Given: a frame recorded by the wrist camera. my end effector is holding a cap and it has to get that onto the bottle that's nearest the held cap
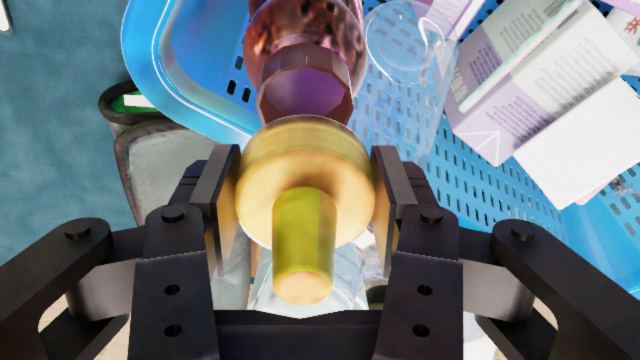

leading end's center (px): (305, 167)
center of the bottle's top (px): (304, 107)
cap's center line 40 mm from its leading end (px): (303, 264)
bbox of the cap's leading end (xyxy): [241, 112, 369, 213]
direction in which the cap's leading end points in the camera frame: [-0.01, -0.64, 0.77]
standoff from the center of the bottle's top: 30 mm
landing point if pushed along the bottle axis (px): (306, 113)
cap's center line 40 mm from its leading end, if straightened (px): (304, 270)
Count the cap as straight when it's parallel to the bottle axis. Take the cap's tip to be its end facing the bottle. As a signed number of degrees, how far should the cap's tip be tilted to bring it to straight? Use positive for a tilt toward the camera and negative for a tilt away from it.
+3.3°
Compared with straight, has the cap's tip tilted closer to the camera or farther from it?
Farther from the camera.
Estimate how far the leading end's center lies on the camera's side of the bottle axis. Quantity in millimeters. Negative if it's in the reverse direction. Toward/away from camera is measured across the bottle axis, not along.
-2
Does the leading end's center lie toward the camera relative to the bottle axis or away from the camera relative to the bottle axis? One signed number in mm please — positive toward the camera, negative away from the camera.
-2
